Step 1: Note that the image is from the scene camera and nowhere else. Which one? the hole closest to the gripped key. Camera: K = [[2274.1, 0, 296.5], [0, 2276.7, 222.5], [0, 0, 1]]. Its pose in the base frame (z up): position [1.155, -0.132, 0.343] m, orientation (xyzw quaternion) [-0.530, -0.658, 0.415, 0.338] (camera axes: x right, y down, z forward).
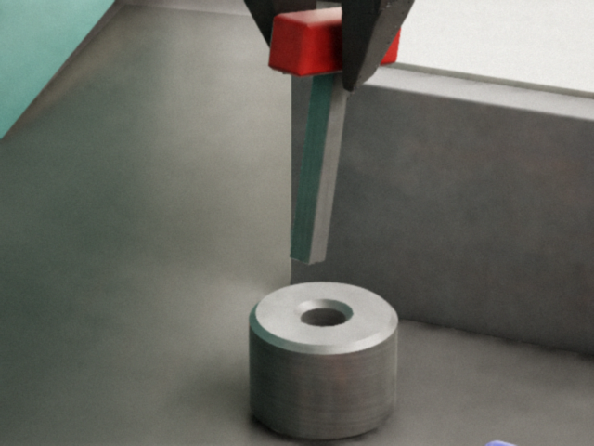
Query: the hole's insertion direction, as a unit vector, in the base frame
[0.00, 0.00, -1.00]

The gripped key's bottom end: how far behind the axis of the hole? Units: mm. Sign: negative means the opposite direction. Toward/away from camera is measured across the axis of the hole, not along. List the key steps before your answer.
Lower end at (307, 259), hole at (323, 312)
Gap along the axis ≈ 15.7 mm
Pushed straight in, it lands at (306, 307)
Its miss has a component of 5.3 px away from the viewer
Scale that way ≈ 1.57 px/mm
Offset = 5.3 / 1.57 = 3.4 mm
Final answer: 3.4

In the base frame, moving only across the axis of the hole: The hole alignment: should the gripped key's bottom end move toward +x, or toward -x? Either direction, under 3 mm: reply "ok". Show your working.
Move to the right ≈ 4.9 mm, along [-0.20, 0.98, 0.00]
Move away from the viewer ≈ -3.4 mm, along [-0.98, -0.20, 0.00]
x: 4.9 × -0.2 + -3.4 × -0.98 = 2.4 mm
Final answer: ok

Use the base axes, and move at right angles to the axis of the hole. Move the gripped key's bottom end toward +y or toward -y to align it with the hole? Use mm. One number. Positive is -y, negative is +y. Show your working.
Move to the right ≈ 4.9 mm, along [-0.20, 0.98, 0.00]
Move away from the viewer ≈ -3.4 mm, along [-0.98, -0.20, 0.00]
y: 4.9 × 0.98 + -3.4 × -0.2 = 5.5 mm
Final answer: -5.5

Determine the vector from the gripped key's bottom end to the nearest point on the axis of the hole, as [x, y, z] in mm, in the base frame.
[2.3, 5.5, 0.0]

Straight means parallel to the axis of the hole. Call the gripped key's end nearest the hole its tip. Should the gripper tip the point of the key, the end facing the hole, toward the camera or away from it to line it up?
Away from it

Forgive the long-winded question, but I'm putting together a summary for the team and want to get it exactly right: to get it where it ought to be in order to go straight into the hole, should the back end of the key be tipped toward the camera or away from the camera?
Toward

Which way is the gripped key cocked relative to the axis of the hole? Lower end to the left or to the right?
left

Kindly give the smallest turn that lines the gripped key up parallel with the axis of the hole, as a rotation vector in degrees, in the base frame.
[5, 10, 0]

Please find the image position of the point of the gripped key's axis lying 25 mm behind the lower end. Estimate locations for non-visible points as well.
(317, 177)

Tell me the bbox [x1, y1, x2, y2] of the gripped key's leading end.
[287, 253, 326, 265]

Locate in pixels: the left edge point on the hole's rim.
(295, 312)

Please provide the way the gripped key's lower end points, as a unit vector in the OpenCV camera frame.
[-0.13, 0.95, 0.28]

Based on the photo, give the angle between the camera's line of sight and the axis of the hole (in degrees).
62

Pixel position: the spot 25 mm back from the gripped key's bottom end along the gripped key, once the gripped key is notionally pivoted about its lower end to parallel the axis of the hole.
(307, 181)
